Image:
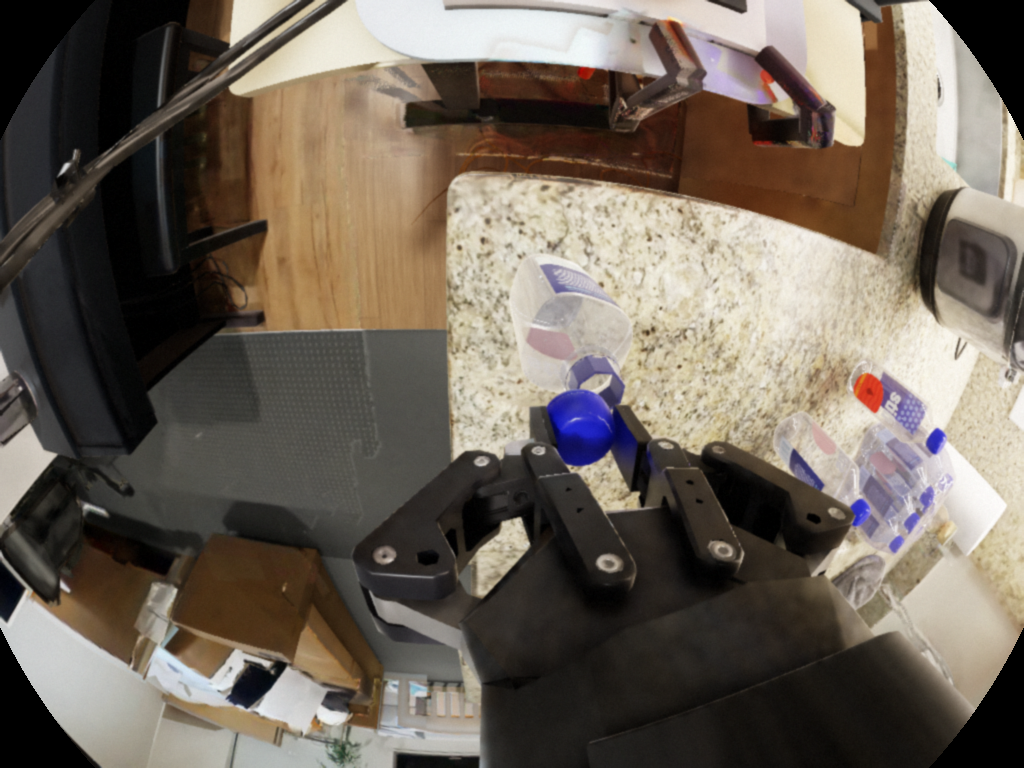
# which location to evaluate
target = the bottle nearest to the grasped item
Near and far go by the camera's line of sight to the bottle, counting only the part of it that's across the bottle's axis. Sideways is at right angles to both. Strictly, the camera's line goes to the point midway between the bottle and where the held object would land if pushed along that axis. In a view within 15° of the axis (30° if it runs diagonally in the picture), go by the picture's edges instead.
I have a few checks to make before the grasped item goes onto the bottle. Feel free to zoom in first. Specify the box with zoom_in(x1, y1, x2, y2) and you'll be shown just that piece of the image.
zoom_in(470, 300, 660, 490)
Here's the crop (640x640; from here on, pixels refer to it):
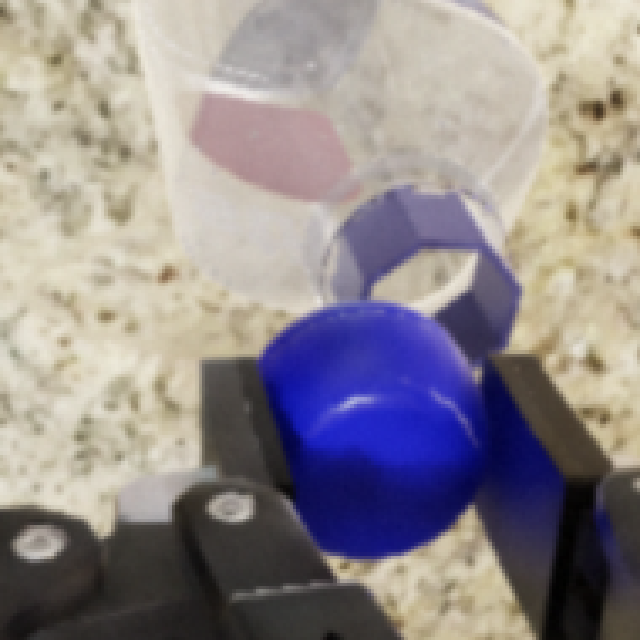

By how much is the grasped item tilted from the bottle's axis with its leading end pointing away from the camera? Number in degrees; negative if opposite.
4
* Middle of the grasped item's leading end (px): (355,394)
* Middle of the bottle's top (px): (438,315)
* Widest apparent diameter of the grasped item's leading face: 225 px
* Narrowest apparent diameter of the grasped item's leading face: 187 px
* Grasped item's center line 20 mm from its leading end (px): (379,480)
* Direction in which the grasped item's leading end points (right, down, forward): [-0.02, -0.46, 0.89]
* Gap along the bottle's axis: 14 mm
